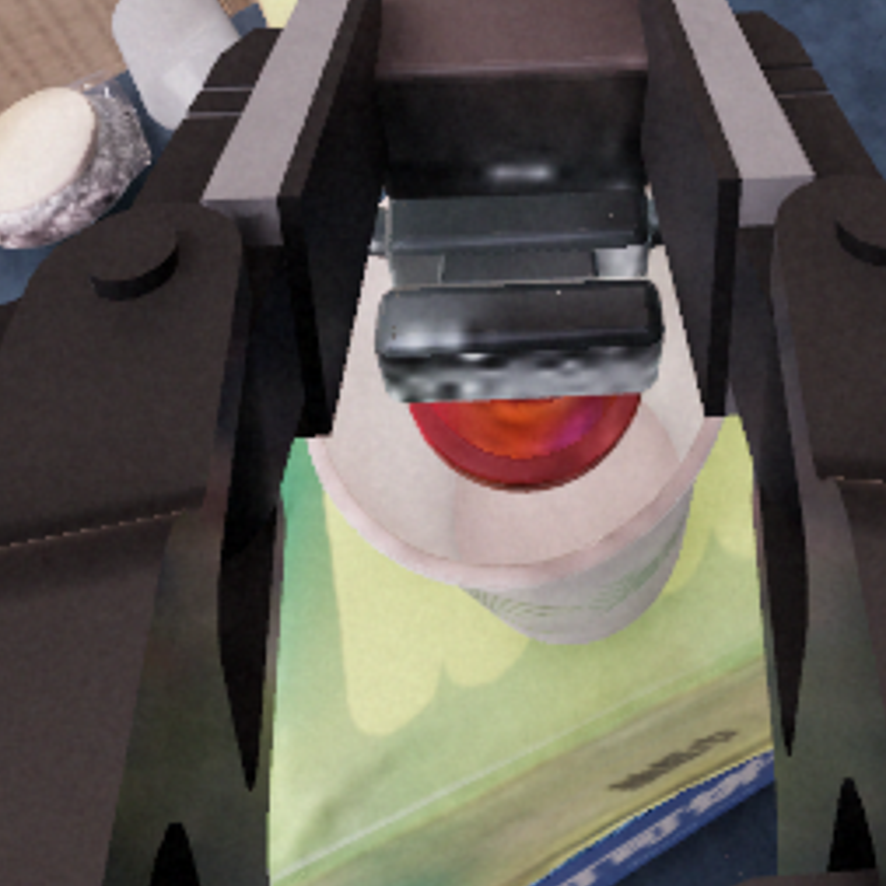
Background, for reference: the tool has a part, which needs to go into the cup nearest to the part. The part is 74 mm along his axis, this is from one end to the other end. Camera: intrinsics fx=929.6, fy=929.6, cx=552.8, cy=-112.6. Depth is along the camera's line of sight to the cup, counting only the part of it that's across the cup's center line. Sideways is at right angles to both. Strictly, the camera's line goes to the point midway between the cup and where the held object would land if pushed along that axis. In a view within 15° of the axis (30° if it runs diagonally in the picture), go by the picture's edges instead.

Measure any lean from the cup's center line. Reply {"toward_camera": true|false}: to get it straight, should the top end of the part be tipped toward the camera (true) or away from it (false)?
{"toward_camera": false}
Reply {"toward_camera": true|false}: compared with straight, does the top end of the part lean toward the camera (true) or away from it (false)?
{"toward_camera": true}
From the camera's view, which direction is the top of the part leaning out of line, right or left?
Right
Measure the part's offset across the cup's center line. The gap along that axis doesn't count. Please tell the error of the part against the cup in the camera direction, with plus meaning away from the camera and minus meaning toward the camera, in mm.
-11.0 mm
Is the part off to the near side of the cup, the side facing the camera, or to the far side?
near
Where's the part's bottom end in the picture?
[525, 361]
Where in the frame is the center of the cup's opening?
[514, 324]
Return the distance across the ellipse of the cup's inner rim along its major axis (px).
428 px
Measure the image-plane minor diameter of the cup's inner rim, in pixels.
384 px
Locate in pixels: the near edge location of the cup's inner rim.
[594, 542]
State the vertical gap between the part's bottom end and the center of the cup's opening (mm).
9.4 mm
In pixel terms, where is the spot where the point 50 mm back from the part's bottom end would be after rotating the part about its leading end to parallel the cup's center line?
[458, 178]
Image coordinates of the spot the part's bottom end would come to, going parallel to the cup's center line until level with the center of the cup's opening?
[534, 387]
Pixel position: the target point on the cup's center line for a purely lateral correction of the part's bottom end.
[504, 297]
